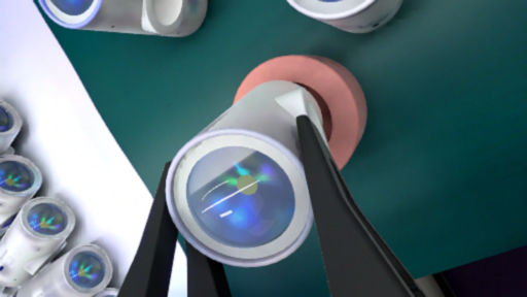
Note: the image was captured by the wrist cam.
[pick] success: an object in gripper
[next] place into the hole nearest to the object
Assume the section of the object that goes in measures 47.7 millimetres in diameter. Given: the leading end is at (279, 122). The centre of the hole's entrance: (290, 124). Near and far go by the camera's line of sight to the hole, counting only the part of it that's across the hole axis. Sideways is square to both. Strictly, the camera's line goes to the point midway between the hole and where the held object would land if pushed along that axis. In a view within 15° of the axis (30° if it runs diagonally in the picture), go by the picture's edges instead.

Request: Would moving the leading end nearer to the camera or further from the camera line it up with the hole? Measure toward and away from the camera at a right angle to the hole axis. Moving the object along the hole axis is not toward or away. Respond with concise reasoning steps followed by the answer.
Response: Leading end at (279, 122), hole at (290, 124)
Gap along the axis ≈ 10.2 mm
Pushed straight in, it lands at (285, 119)
Its miss has a component of 2.7 px further from the camera
Scale that way ≈ 1.61 px/mm
Offset = 2.7 / 1.61 = 1.7 mm
Final answer: nearer
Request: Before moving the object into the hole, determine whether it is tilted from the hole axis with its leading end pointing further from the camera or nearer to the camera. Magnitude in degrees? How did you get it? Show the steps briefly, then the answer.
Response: Leading end at (279, 122)
50 mm back along its center line: (263, 152)
If it were straight, that would be at (242, 142)
The difference has a component of 12.9 px nearer to the camera
At about 2.06 px/mm, that's 12.9 / 2.06 = 6.3 mm
Its rear end leans asin(6.3 / 50) = 7° that way, so its leading end points further from the camera
Final answer: 7 deg further
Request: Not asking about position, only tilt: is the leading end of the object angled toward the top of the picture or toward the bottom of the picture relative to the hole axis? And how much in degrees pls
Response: 10 deg up
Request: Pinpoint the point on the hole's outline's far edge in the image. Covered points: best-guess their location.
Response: (258, 142)
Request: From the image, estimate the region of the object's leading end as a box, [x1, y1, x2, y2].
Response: [238, 80, 322, 162]
